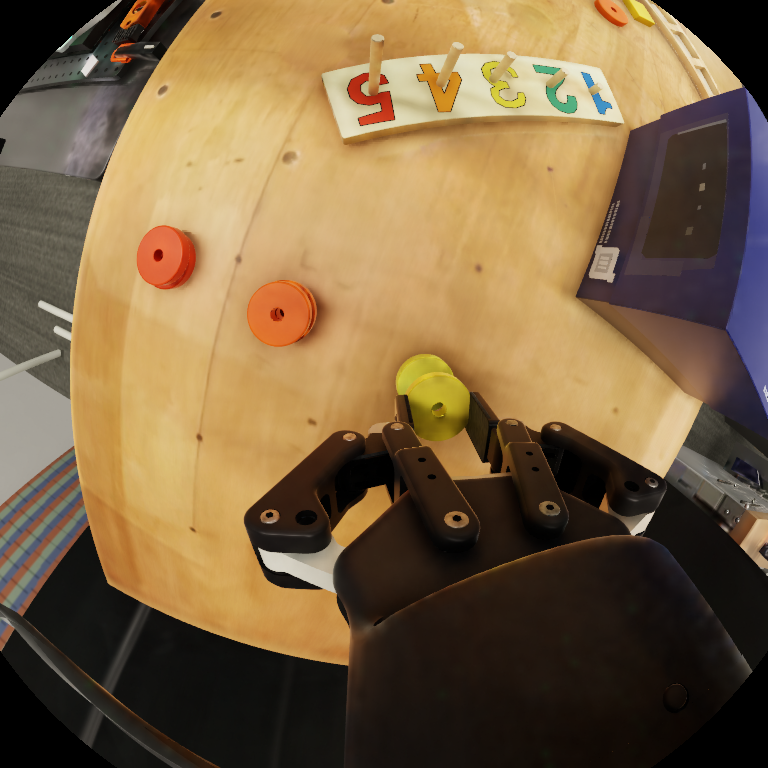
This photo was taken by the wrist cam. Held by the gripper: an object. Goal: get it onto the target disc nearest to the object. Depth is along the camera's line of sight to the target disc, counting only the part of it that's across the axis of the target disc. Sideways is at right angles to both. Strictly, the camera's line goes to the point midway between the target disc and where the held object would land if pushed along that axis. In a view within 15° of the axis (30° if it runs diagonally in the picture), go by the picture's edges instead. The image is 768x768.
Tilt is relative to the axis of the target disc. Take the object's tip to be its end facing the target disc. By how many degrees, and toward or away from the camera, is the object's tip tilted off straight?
5 degrees, away from the camera.
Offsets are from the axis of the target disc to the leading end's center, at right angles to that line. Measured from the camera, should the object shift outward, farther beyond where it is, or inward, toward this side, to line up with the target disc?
Inward
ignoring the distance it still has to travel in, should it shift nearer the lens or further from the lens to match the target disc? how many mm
nearer the lens, 3.6 mm
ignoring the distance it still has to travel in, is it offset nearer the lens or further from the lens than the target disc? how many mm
further from the lens, 3.6 mm
